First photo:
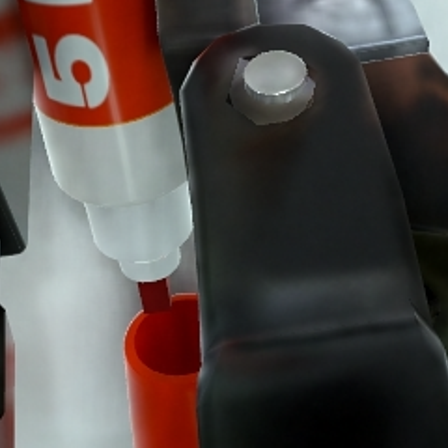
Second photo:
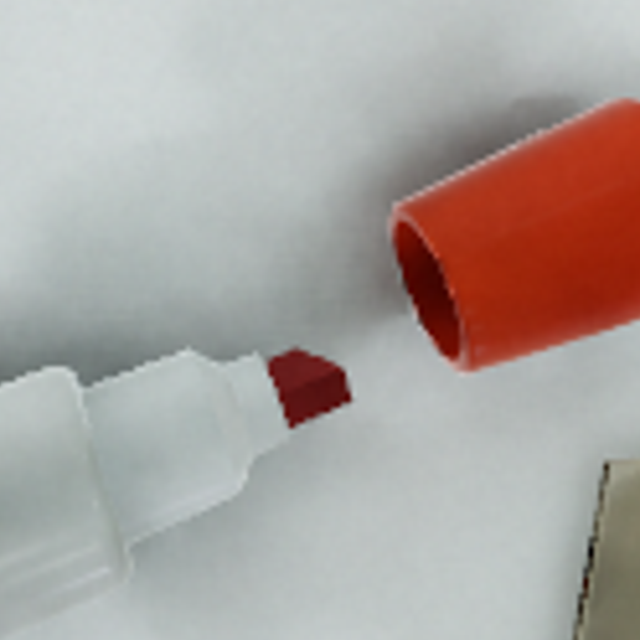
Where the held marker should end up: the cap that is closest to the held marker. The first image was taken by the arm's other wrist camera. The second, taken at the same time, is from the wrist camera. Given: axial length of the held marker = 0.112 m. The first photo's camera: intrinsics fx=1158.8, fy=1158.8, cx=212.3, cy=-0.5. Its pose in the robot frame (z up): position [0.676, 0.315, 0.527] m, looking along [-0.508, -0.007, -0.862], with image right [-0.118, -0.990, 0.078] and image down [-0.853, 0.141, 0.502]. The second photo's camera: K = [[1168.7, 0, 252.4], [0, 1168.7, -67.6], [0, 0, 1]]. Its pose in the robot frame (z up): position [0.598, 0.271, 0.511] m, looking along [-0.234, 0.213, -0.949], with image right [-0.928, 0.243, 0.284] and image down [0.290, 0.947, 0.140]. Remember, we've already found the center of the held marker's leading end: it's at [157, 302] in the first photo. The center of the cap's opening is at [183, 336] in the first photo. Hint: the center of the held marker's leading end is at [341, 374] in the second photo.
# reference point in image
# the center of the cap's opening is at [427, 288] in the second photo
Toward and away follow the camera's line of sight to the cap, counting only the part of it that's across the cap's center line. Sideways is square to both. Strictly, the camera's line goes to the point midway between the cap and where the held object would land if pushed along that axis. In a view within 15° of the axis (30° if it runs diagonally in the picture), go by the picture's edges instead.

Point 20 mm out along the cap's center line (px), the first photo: [160, 211]
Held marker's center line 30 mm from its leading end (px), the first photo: [114, 88]
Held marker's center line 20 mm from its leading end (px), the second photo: [101, 475]
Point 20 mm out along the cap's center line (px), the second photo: [204, 379]
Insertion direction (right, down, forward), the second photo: [0.93, -0.29, 0.24]
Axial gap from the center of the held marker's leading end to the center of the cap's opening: 9.9 mm
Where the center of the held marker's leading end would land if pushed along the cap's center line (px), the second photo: [451, 328]
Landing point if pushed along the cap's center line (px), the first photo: [169, 362]
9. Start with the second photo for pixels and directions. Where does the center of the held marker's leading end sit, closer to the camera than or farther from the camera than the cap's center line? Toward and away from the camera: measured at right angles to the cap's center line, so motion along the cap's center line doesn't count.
Closer
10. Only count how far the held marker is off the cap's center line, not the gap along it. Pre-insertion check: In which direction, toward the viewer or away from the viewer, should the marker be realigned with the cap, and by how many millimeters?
Away from the viewer, 2.2 mm
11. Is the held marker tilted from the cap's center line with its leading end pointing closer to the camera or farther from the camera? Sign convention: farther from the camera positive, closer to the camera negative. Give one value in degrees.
-1
